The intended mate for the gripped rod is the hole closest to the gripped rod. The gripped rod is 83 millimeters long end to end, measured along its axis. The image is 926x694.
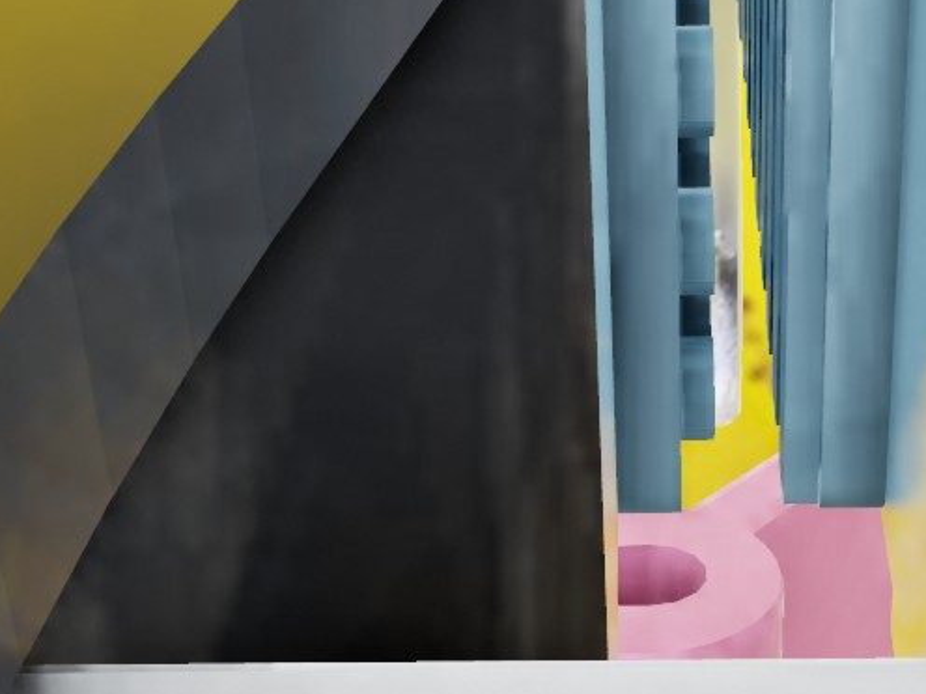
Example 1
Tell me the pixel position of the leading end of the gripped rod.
[712, 414]
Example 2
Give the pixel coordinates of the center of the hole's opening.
[636, 574]
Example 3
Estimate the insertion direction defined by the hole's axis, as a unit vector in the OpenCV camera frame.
[0.03, 0.90, 0.43]
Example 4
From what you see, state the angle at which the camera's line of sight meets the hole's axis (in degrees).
59
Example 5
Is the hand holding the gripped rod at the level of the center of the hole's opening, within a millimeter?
No
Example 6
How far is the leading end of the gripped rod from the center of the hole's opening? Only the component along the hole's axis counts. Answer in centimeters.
1.35 cm
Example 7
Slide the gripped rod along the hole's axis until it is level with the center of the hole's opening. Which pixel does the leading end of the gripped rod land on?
[710, 602]
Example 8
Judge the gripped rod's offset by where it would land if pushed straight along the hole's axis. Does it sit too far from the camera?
No.
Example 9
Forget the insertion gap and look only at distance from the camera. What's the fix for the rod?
Move it away from the camera.
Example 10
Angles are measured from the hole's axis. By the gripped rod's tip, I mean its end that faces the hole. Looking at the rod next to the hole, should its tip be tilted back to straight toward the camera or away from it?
Its tip should be tilted back toward the camera.
